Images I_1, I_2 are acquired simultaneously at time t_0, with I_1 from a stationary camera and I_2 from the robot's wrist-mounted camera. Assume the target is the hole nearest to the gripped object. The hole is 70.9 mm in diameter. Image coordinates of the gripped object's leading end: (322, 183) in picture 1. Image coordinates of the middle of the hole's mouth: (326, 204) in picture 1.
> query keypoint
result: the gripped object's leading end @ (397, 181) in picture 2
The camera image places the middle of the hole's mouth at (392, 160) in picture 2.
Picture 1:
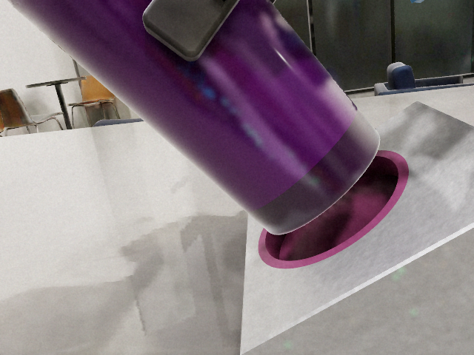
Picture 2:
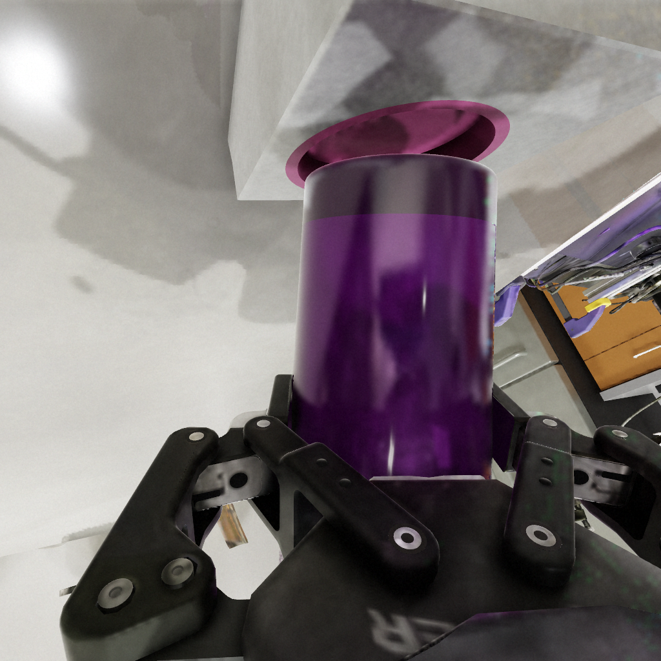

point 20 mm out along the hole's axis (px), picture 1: (302, 172)
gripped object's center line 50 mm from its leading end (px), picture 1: (247, 106)
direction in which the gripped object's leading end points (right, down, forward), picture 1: [0.70, 0.70, 0.12]
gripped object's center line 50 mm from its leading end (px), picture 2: (391, 318)
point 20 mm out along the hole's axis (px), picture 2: (398, 214)
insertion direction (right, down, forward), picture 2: [-0.12, -0.99, -0.05]
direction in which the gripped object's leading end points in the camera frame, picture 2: [0.03, -0.99, -0.13]
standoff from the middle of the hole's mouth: 9.2 mm
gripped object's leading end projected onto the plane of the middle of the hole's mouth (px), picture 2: (394, 155)
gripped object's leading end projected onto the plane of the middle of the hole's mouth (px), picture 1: (332, 198)
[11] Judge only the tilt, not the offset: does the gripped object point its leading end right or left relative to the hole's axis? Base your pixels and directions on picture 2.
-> right
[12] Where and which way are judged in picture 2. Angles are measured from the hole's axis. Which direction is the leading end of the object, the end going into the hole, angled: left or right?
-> right
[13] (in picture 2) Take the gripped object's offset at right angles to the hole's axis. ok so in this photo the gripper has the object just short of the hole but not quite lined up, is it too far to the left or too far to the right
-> too far to the right
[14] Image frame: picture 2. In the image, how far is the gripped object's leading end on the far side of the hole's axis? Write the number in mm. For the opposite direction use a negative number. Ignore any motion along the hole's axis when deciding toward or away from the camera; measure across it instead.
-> -4.2
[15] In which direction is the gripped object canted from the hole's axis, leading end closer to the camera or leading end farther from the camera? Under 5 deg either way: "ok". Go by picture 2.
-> ok
